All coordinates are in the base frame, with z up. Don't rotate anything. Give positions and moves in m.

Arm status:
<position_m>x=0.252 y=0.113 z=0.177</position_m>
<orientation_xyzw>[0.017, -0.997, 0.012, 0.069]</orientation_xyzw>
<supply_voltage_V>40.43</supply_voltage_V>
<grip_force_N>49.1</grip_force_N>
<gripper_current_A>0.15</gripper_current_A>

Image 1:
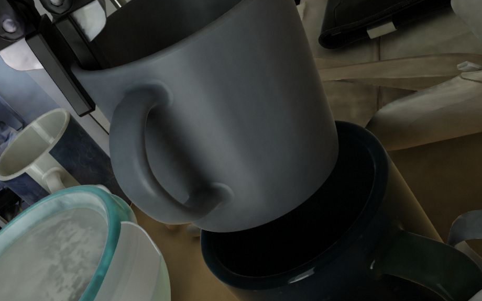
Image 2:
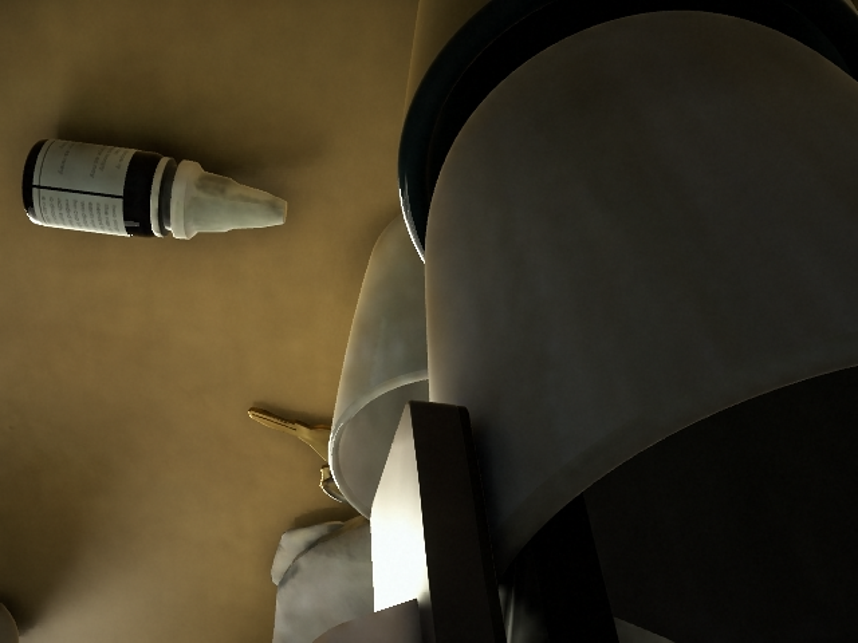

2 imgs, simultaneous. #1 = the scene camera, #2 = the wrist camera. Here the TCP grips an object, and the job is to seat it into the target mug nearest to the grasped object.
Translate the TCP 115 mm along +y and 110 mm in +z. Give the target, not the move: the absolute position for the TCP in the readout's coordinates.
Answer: x=0.252 y=0.228 z=0.287

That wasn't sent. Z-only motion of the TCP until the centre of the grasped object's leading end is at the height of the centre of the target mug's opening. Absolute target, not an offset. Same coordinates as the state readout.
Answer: x=0.252 y=0.113 z=0.162
